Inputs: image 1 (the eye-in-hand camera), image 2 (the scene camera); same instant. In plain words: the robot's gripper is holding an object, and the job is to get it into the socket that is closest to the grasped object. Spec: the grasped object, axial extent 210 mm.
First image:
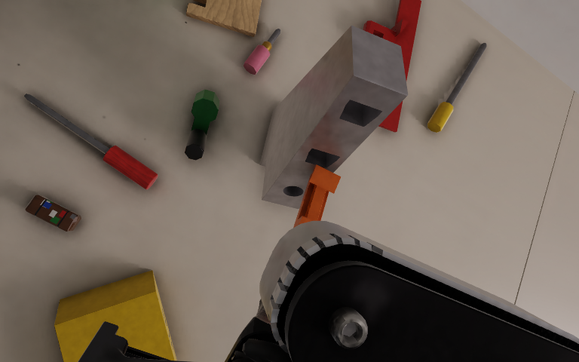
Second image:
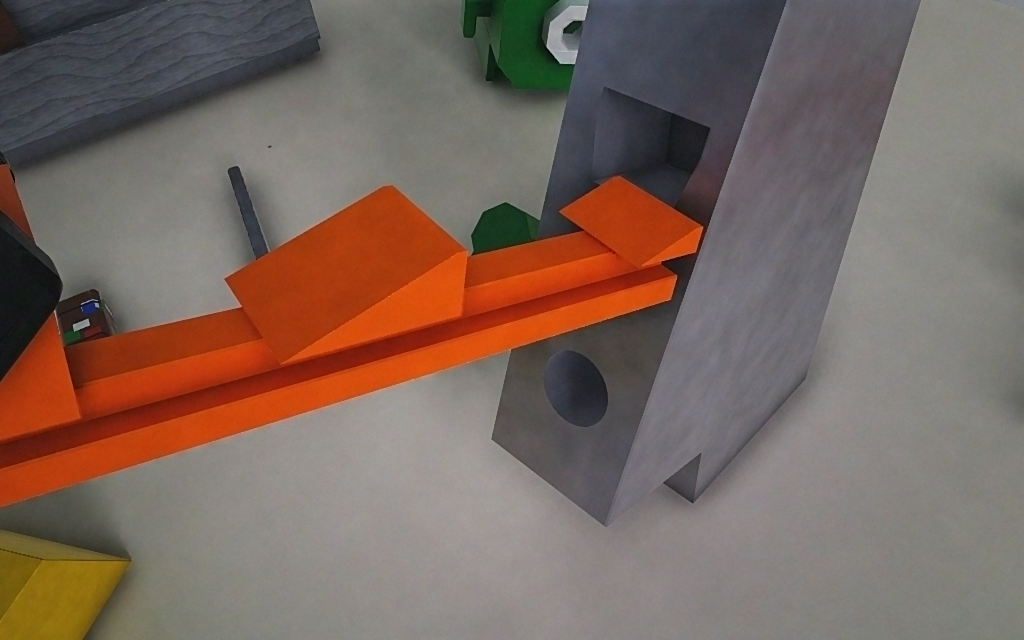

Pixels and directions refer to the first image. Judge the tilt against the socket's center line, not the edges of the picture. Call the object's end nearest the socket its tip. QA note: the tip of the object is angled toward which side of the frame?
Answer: Right

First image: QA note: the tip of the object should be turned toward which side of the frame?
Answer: Left

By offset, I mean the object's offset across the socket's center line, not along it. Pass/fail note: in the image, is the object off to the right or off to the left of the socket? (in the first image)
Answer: Off to the right

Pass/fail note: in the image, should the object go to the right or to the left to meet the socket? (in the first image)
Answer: To the left

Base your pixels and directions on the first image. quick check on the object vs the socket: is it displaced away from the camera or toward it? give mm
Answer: away from the camera, 14.3 mm

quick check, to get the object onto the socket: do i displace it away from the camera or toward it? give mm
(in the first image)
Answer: toward the camera, 14.3 mm
